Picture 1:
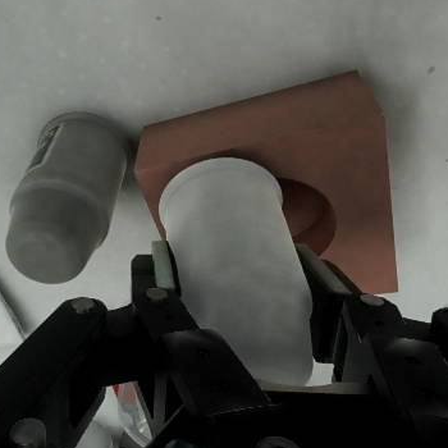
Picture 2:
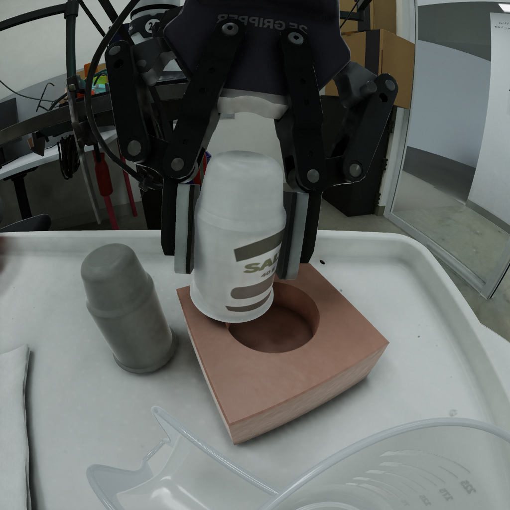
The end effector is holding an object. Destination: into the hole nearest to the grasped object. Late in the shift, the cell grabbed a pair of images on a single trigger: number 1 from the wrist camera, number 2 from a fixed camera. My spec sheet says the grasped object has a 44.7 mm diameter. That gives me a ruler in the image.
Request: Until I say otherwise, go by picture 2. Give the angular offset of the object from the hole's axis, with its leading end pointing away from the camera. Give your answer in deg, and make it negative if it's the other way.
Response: 1
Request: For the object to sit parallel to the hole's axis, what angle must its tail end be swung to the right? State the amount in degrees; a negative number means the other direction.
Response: -7
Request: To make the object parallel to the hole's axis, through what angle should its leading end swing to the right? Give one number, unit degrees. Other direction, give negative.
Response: 7
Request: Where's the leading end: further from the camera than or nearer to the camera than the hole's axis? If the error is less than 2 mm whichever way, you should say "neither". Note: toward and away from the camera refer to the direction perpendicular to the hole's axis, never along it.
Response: Further
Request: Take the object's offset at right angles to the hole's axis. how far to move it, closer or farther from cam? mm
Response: closer, 12 mm
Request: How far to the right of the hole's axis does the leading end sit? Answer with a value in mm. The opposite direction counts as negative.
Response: -21
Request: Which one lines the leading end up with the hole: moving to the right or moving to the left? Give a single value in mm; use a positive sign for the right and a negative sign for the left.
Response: 21
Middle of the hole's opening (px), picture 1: (268, 229)
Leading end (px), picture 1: (218, 204)
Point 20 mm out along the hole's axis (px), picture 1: (273, 265)
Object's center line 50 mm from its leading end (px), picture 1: (241, 314)
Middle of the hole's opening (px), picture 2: (272, 313)
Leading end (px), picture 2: (231, 292)
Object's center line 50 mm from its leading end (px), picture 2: (240, 207)
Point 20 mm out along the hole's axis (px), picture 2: (274, 284)
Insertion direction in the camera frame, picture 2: [-0.01, 0.82, 0.57]
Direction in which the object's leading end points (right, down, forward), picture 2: [-0.13, 0.80, 0.58]
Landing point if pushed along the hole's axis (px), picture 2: (232, 297)
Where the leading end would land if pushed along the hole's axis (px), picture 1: (218, 198)
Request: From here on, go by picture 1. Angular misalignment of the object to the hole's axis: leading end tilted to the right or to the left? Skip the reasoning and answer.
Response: Left
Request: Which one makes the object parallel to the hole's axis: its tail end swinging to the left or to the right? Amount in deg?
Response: Left, 6°
